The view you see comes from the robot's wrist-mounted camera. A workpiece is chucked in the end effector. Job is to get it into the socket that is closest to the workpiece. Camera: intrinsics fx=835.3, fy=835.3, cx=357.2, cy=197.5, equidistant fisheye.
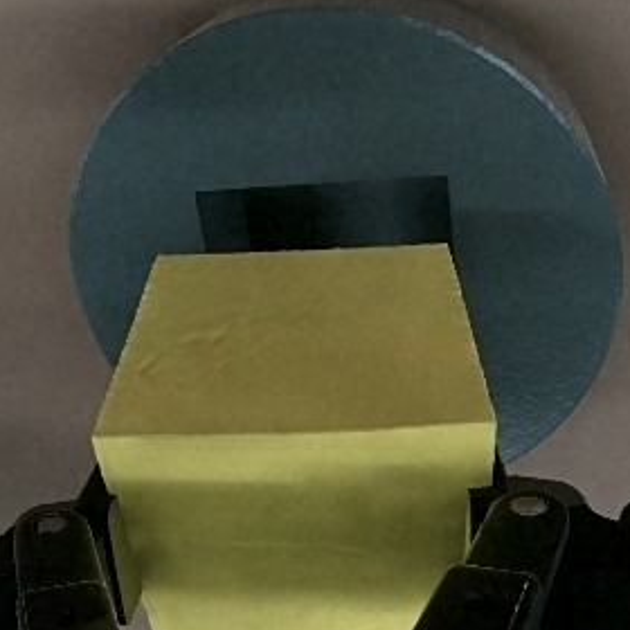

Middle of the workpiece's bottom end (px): [309, 365]
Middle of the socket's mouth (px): [332, 294]
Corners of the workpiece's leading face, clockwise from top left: [155, 254], [448, 241], [444, 455], [194, 464]
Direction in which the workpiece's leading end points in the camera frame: [-0.03, -0.42, 0.91]
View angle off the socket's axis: 32°
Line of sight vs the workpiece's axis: 36°
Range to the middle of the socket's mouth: 21.7 cm
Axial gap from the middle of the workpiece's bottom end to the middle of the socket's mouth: 32.2 mm
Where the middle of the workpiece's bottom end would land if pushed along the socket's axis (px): [332, 293]
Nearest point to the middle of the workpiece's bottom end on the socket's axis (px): [309, 365]
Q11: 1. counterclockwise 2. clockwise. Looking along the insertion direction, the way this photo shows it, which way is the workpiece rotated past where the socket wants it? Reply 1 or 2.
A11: 2
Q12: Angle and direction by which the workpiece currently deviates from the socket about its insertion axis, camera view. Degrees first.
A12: 5° clockwise
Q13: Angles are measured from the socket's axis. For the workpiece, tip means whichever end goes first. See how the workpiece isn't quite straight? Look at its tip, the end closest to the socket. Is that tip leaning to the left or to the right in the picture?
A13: Left
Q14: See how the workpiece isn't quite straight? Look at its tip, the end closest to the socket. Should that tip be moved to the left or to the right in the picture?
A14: Right
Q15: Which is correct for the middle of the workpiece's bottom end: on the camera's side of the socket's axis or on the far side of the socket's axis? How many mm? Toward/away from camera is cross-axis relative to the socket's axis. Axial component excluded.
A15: 0.1 mm to the camera's side
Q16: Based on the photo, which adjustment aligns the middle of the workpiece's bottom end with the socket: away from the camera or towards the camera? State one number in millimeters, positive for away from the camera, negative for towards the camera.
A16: 0.1
